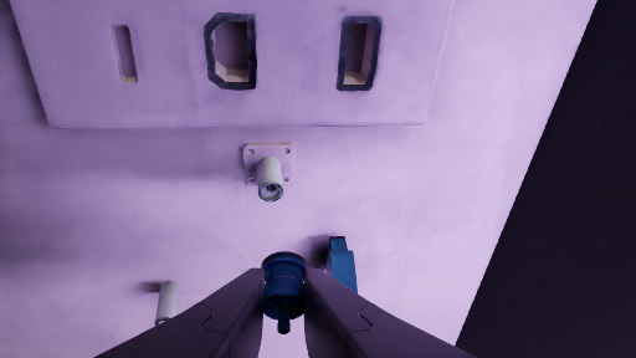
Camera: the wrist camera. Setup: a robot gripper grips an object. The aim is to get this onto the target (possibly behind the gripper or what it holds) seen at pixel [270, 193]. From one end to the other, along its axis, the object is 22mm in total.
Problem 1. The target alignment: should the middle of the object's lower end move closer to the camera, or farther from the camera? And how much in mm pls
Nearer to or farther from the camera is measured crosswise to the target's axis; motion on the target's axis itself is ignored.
6.5 mm closer

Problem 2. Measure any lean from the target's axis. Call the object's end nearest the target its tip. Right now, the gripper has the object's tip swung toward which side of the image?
Right

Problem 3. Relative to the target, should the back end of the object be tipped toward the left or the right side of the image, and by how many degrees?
Toward the right side, 5 degrees

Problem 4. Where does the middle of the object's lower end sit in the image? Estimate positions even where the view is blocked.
[284, 265]

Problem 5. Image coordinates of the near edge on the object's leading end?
[283, 250]

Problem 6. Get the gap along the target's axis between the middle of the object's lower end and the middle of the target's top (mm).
26.3

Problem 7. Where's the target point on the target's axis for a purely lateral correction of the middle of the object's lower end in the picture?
[275, 251]

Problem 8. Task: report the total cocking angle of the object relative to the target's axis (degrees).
5
